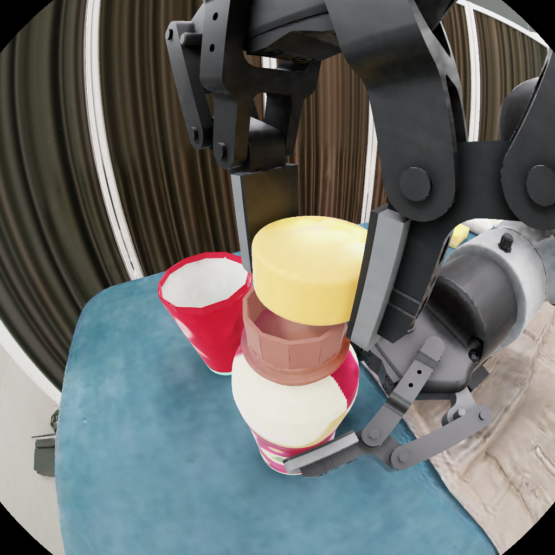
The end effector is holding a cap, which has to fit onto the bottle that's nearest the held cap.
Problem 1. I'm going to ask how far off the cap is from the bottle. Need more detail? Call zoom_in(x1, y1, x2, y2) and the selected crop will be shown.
zoom_in(160, 150, 430, 420)
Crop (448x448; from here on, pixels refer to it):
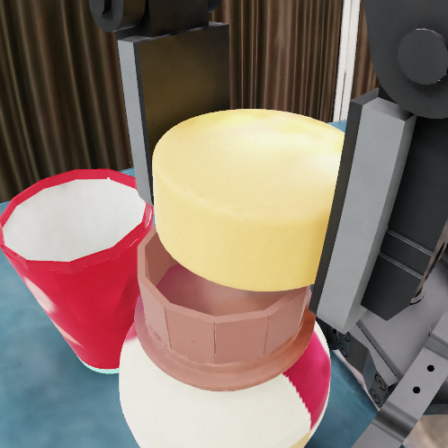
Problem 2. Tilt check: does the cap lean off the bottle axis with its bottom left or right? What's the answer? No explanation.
Left
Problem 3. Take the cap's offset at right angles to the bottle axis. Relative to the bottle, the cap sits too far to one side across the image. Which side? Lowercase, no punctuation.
right
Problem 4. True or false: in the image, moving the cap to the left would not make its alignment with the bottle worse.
True
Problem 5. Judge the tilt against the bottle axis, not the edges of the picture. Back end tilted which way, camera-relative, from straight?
Away from the camera.
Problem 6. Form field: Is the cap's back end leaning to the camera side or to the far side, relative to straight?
The back end leans 2° to the far side.
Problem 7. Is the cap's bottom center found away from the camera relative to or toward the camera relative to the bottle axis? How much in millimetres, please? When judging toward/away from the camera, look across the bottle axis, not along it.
Away, 5.4 mm
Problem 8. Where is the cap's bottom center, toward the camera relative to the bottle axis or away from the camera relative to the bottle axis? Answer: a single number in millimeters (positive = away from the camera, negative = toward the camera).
5.4
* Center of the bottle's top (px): (225, 250)
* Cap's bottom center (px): (254, 223)
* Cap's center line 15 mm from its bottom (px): (261, 153)
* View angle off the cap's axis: 54 degrees
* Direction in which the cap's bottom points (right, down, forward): [0.00, 0.82, 0.57]
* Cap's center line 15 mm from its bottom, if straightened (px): (258, 154)
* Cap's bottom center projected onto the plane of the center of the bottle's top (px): (254, 233)
